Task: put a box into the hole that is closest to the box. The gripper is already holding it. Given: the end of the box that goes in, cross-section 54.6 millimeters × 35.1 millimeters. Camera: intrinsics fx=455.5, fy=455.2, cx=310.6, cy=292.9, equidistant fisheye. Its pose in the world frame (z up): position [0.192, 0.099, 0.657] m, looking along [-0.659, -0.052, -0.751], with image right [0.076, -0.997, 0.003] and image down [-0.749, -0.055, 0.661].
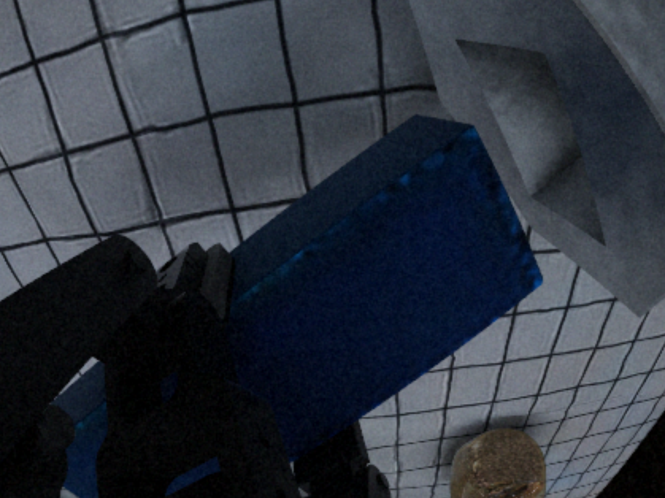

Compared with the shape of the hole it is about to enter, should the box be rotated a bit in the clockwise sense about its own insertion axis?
Yes
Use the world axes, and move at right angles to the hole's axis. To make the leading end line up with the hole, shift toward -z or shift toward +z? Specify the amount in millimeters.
+z, 17.9 mm
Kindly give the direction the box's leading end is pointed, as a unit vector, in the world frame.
[0.58, -0.76, -0.31]
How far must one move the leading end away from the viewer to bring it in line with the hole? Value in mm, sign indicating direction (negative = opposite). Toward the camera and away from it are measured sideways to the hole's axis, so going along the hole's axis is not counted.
-24.9
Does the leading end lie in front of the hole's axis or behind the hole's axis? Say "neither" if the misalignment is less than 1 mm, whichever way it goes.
behind
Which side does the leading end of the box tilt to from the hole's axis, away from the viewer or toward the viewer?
away
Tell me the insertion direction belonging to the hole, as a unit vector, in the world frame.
[0.62, -0.75, -0.25]
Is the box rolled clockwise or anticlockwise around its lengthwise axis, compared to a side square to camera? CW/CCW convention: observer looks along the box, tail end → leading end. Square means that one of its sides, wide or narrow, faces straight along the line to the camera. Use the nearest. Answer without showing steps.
clockwise
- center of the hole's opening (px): [537, 141]
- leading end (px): [484, 195]
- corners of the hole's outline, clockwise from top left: [454, 38], [544, 52], [606, 250], [529, 196]
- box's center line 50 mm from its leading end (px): [350, 296]
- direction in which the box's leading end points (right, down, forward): [0.80, -0.59, -0.11]
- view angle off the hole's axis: 66°
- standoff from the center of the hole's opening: 13.4 mm
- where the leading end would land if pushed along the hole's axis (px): [518, 170]
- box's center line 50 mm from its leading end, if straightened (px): [349, 294]
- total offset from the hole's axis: 25.1 mm
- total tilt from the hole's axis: 4°
